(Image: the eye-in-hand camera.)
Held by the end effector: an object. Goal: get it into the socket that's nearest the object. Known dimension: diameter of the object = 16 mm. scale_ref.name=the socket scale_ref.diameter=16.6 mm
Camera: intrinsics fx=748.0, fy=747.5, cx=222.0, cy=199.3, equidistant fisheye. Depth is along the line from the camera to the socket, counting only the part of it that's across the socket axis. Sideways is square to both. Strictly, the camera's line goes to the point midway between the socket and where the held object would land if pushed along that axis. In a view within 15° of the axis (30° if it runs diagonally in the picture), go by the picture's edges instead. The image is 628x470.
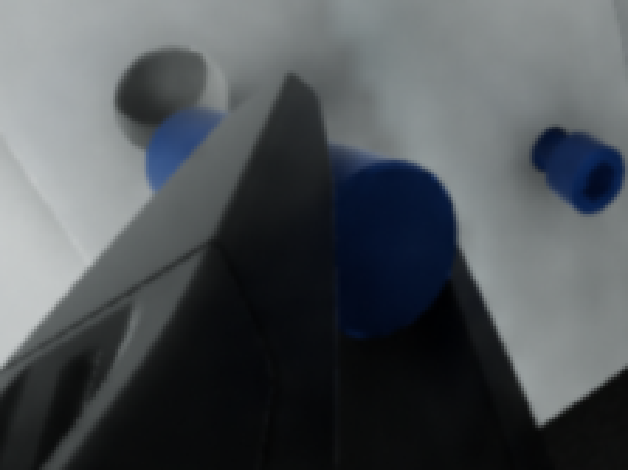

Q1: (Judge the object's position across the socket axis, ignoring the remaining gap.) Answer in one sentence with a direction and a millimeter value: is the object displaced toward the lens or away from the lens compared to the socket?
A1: It is displaced 7.5 mm away from the lens.
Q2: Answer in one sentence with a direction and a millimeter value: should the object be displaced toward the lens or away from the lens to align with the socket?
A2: It should be displaced 7.5 mm toward the lens.
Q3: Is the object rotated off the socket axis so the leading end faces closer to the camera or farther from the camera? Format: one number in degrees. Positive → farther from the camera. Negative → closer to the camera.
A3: 7
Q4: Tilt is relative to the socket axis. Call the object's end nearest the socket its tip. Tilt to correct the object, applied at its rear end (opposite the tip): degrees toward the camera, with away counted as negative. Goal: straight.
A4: -7°
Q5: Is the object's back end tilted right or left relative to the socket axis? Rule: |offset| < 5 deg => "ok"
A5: right
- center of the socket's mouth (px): (172, 102)
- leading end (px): (197, 161)
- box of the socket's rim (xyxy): [115, 47, 227, 154]
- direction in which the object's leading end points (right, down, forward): [-0.36, -0.21, 0.91]
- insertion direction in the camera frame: [-0.24, -0.42, 0.87]
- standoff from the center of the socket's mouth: 6.3 mm
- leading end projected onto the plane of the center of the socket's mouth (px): (188, 145)
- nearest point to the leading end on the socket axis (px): (180, 115)
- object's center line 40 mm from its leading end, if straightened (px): (284, 313)
